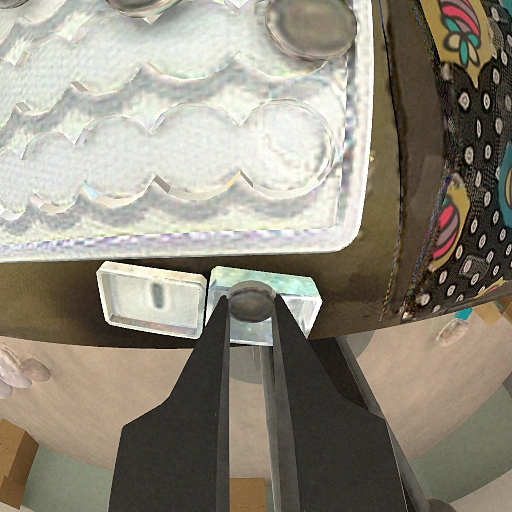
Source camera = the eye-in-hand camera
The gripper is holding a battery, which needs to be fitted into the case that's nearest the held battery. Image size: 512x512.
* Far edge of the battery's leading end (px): (252, 314)
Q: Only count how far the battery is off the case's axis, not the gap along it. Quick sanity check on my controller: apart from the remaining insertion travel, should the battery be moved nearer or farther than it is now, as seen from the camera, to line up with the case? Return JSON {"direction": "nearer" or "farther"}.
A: {"direction": "farther"}
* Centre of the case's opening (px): (261, 320)
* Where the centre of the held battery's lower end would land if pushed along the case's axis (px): (250, 294)
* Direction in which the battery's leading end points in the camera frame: [-0.03, -0.59, 0.81]
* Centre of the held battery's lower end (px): (250, 297)
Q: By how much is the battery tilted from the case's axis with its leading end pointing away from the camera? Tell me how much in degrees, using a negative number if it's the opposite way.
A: -8
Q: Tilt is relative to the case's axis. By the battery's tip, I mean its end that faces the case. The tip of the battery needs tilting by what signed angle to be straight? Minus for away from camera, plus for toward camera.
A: -8°
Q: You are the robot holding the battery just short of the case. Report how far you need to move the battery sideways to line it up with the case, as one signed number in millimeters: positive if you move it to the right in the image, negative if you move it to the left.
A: +2 mm
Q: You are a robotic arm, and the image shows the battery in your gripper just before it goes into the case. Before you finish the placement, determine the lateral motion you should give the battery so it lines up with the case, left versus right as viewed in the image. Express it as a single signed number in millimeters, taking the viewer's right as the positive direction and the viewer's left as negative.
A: +2 mm
